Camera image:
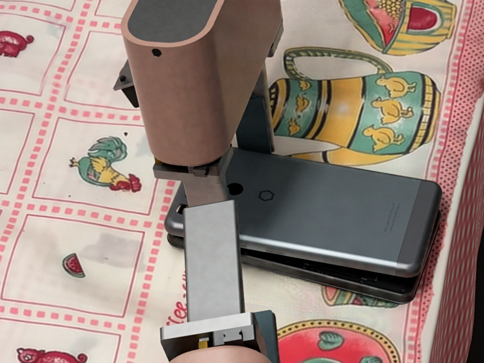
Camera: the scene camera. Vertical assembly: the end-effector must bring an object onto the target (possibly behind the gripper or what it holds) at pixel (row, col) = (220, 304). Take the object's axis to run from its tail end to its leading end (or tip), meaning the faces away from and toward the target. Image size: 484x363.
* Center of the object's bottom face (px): (304, 210)
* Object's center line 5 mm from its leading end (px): (304, 204)
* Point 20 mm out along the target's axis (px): (305, 198)
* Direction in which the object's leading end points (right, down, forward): [0.02, 0.72, 0.69]
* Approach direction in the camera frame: [0.02, 0.66, 0.75]
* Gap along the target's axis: 8.7 mm
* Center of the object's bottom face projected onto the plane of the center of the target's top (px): (303, 220)
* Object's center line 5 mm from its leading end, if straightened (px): (304, 204)
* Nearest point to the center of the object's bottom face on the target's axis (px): (305, 211)
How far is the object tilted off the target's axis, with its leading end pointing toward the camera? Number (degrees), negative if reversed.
+4.8
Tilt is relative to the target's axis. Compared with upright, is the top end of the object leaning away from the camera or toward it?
away
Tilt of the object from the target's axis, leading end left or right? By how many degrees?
0.5 deg right
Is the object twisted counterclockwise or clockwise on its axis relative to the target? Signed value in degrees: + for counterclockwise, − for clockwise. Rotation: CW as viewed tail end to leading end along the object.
+3.5
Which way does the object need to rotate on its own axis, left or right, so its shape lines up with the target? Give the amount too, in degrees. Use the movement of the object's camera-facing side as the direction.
3.5 deg left
